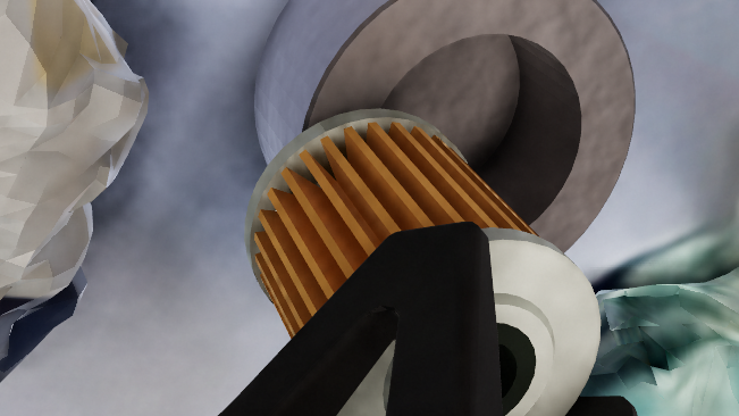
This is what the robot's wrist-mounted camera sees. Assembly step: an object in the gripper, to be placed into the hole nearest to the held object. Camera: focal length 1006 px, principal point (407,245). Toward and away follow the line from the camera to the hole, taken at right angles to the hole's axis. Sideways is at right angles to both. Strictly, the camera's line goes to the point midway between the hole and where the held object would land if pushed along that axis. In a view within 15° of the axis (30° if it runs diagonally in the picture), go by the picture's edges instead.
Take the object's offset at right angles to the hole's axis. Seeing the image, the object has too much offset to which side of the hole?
The left
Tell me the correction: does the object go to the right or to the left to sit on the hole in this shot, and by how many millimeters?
To the right, 24.4 millimeters
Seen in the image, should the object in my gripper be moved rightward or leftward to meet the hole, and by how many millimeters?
Rightward, 24.4 mm
